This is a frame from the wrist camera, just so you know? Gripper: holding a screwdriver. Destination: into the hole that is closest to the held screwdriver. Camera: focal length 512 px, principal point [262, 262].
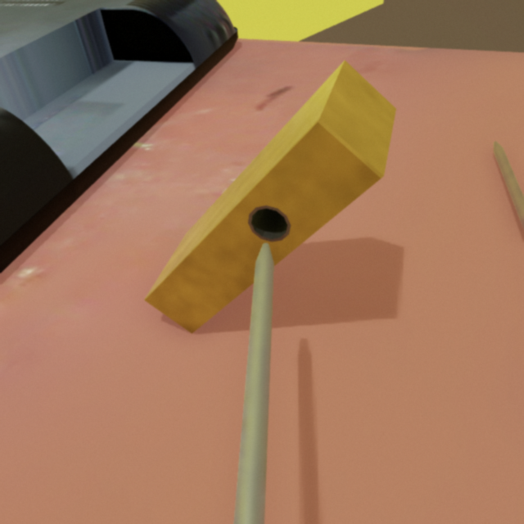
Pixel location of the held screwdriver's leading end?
[265, 245]
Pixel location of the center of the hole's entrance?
[269, 224]
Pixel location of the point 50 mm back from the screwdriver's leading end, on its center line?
[253, 436]
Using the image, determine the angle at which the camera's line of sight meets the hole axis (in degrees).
39.1 degrees
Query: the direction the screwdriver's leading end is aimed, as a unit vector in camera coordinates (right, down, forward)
[0.04, -0.61, 0.79]
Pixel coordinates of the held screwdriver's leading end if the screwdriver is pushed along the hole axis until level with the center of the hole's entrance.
[275, 222]
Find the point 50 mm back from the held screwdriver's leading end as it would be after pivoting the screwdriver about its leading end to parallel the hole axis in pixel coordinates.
[184, 435]
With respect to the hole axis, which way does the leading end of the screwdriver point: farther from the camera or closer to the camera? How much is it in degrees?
Farther, 7.1 degrees
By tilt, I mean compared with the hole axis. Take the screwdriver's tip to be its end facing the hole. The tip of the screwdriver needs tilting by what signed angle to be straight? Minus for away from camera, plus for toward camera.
+7.1°
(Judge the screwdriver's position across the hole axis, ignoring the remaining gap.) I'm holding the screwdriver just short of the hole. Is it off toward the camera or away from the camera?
It's off toward the camera.
